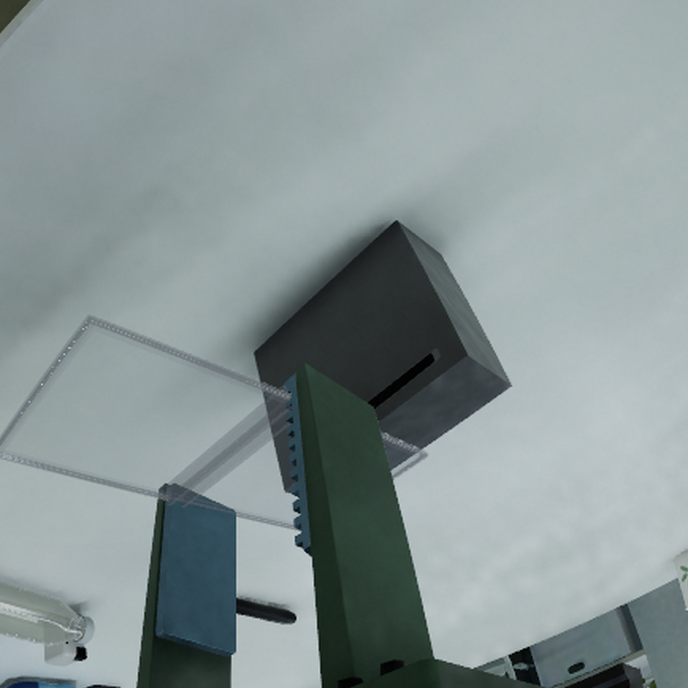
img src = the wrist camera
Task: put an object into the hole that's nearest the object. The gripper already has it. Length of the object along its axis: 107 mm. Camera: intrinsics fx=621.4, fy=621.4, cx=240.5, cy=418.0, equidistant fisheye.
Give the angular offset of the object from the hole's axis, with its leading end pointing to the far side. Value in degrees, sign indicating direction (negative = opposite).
1.5
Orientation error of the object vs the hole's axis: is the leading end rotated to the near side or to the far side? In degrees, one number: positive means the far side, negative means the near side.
1.5
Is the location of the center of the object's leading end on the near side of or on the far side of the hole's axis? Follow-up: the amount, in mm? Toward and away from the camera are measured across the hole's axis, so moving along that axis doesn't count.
near side, 16.5 mm
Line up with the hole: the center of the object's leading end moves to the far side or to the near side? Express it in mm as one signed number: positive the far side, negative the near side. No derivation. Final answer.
16.5
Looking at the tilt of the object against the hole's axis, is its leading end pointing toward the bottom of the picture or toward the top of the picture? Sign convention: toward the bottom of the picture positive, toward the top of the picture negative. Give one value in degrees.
-0.5
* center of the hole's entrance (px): (373, 403)
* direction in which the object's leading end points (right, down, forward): [0.76, 0.26, 0.60]
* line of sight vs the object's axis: 40.4 degrees
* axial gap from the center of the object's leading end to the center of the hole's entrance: 6.2 mm
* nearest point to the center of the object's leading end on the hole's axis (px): (362, 397)
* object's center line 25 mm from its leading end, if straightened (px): (308, 479)
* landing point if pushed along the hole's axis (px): (377, 500)
